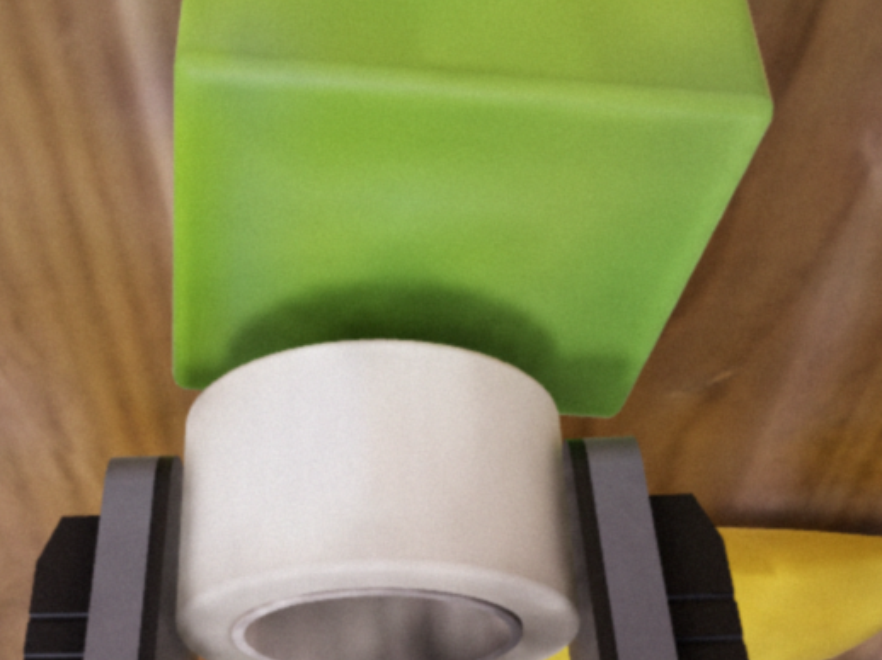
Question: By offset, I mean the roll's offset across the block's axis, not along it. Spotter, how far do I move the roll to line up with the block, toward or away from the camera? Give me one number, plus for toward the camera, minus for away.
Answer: +11.2 mm
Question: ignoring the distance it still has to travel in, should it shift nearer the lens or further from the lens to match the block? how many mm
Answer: nearer the lens, 11.2 mm
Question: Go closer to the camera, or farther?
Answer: Closer.
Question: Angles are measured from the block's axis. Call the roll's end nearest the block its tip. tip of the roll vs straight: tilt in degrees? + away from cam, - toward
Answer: -6°
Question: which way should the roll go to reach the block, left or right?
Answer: right
